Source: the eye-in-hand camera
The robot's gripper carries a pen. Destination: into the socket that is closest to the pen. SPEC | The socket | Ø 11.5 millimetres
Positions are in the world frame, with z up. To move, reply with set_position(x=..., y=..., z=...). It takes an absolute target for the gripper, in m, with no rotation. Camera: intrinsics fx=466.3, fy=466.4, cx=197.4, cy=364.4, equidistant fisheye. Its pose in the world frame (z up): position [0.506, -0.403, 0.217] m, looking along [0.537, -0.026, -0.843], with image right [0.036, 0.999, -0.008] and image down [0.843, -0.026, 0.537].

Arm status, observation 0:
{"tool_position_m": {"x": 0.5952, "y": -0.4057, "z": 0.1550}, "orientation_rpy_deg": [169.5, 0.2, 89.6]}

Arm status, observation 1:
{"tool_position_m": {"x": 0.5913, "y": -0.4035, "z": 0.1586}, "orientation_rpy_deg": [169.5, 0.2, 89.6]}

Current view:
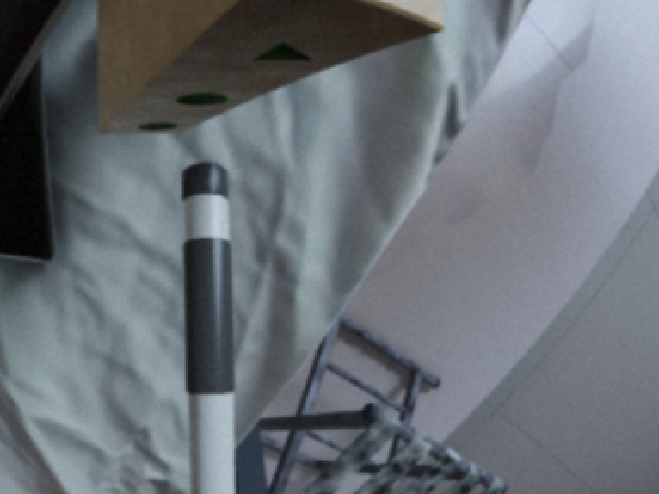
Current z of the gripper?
0.1586
